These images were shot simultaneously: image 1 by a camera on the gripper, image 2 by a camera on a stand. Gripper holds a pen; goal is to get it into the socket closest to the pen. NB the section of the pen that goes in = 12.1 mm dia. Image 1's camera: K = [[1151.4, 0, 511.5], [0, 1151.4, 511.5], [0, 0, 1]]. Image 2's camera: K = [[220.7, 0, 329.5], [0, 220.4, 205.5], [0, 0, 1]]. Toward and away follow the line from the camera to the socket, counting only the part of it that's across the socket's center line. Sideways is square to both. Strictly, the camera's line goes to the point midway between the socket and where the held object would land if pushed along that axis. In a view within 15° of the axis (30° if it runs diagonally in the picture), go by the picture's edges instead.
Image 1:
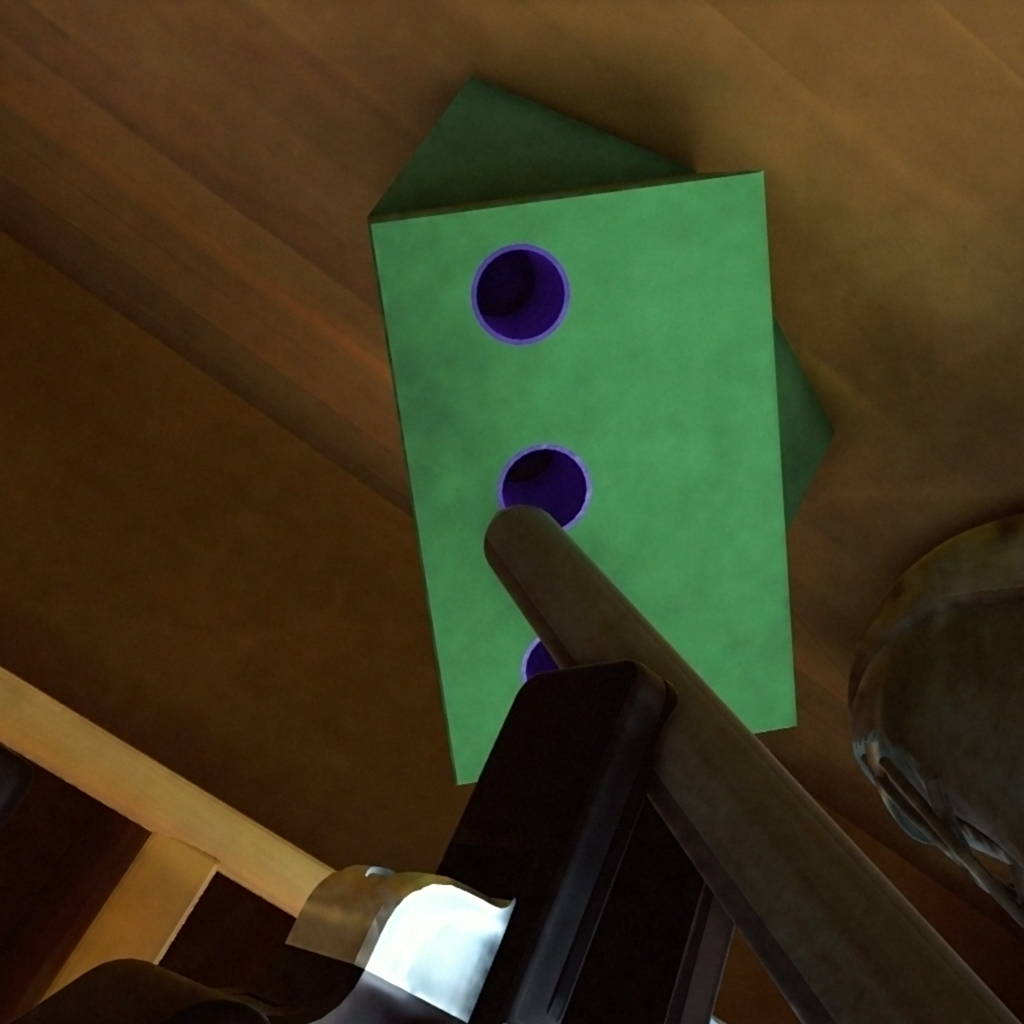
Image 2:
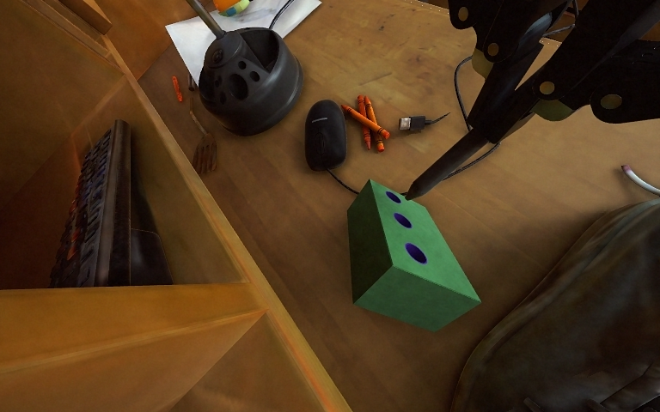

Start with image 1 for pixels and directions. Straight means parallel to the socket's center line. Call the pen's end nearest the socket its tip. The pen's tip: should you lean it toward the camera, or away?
away
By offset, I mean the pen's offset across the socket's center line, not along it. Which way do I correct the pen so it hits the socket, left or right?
right
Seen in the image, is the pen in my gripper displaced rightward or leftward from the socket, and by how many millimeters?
Leftward, 8.5 mm
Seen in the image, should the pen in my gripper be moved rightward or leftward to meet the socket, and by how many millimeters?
Rightward, 8.5 mm
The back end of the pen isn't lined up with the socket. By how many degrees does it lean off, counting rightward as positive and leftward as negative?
+6°
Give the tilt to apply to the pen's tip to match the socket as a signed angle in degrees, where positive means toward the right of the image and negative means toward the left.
+6°
